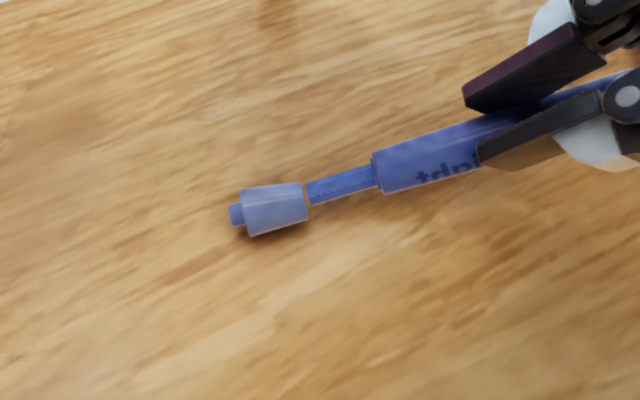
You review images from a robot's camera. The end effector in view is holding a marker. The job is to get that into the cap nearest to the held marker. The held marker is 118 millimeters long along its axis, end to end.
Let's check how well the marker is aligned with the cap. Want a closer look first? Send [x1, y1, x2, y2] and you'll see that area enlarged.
[280, 120, 410, 250]
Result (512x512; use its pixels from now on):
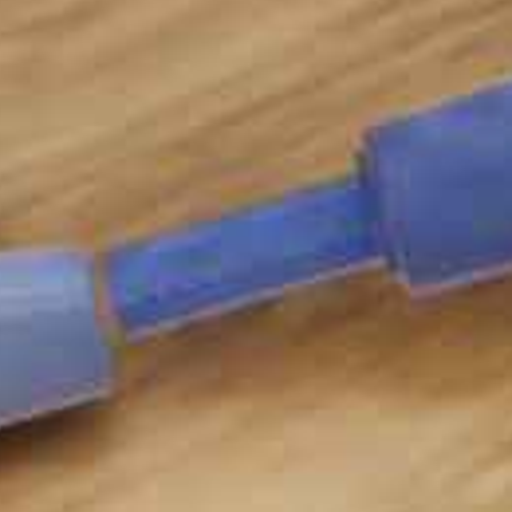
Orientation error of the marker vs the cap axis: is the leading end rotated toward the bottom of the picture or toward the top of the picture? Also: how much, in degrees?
down, 5.3°
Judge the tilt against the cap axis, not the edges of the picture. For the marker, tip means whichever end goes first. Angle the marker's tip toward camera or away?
toward
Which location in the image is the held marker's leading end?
[115, 294]
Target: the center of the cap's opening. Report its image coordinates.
[95, 317]
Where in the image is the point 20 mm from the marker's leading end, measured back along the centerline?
[317, 232]
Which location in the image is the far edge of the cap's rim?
[93, 317]
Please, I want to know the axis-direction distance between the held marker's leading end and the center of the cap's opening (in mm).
2.1 mm
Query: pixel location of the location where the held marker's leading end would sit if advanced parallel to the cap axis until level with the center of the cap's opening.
[92, 298]
